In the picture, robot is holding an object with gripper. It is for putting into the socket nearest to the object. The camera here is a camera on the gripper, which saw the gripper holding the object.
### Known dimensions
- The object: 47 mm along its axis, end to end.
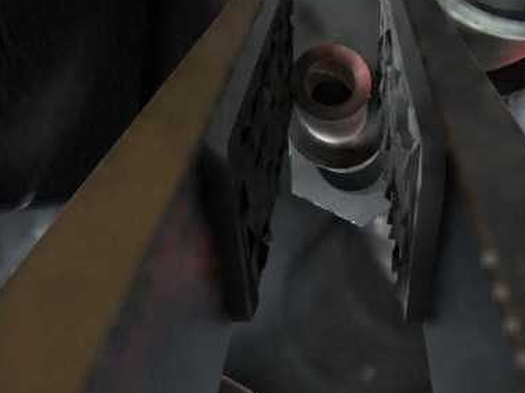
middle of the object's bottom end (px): [343, 133]
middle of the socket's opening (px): [357, 149]
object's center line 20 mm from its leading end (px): [339, 117]
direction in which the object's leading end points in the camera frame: [0.05, 0.14, 0.99]

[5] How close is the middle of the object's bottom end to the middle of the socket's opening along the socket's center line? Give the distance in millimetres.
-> Hard to tell from nearly end-on: roughly 0 to 13 mm. A side view would settle it.
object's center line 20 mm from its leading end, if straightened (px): [349, 126]
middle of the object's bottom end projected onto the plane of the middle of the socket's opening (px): [341, 135]

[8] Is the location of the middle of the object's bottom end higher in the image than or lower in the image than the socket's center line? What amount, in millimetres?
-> 3.6 mm higher

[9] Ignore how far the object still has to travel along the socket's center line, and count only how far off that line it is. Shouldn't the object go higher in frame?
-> No

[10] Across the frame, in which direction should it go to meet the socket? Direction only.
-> right

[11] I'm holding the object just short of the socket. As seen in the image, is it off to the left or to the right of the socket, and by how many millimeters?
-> To the left, 4.1 mm

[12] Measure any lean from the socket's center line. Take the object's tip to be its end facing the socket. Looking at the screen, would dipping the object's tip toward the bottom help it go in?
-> No

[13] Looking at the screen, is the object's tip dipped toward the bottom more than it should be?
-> Yes

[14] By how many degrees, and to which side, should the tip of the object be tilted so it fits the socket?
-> 6° to the left

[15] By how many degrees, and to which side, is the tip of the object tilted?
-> 6° to the right
